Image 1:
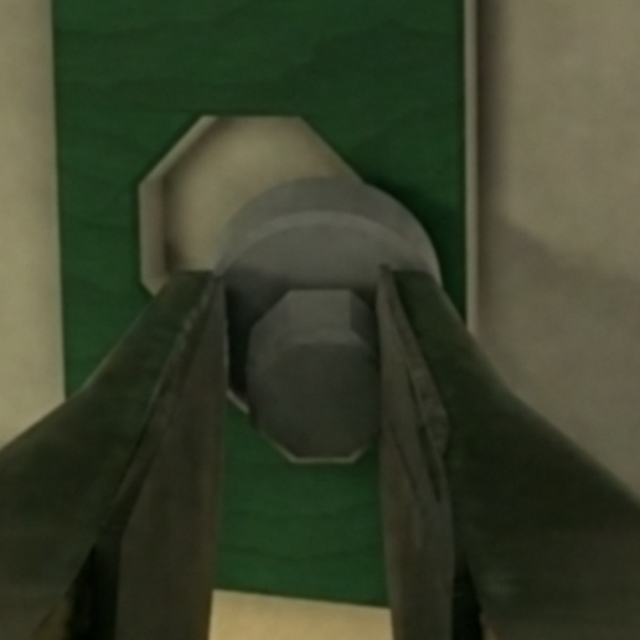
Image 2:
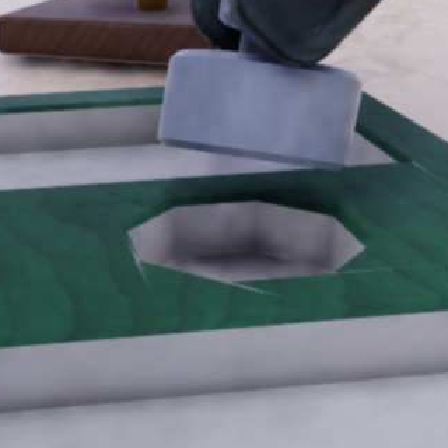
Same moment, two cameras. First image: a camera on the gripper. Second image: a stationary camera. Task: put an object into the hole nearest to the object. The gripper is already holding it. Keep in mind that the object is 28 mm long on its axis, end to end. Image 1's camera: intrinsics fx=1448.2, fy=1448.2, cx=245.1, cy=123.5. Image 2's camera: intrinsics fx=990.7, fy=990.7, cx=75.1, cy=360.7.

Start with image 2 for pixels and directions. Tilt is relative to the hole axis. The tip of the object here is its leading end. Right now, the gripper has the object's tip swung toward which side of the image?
Left
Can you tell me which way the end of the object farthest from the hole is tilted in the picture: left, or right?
Right
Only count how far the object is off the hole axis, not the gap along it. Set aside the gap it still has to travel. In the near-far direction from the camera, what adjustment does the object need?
Move it nearer the camera.
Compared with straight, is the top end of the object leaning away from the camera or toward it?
Away
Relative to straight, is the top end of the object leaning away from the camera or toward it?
It leans 16.5 degrees away from the camera.
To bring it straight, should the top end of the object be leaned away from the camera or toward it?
Lean it 16.5 degrees toward the camera.
